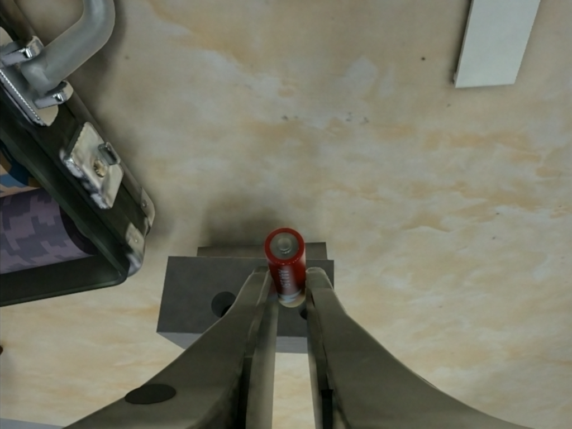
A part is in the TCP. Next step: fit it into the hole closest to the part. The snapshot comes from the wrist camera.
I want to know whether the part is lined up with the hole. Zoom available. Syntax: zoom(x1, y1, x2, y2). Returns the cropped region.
zoom(210, 240, 330, 360)
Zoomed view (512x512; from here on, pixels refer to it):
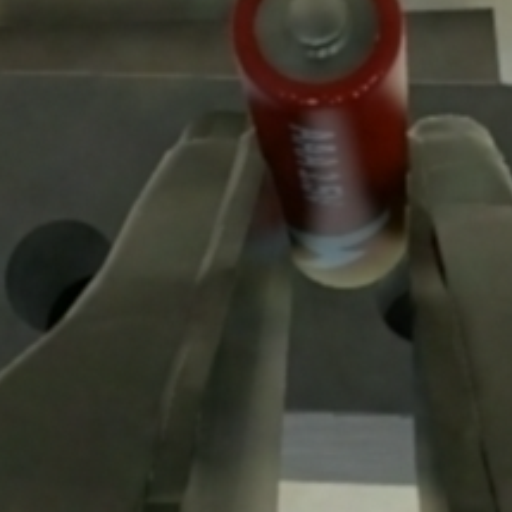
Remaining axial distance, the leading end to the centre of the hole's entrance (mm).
Can't tell exactly when looking along the axis: about 34 to 55 mm. A look from the side would help.
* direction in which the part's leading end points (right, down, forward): [0.05, 0.43, 0.90]
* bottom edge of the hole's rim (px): (432,346)
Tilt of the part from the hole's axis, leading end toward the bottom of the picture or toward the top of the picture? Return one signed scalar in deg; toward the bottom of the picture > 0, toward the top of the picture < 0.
0
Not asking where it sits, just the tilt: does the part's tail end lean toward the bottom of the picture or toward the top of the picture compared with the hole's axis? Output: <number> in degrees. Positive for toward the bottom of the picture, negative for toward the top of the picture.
0
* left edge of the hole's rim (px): (372,288)
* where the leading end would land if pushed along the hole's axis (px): (364,334)
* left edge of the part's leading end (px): (281,226)
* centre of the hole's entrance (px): (431,287)
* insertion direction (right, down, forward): [0.05, 0.42, 0.91]
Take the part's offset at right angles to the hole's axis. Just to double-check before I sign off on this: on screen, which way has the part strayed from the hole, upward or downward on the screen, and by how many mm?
Downward, 4.5 mm
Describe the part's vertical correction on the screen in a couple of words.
Move it up
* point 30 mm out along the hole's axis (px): (429,201)
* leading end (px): (346,225)
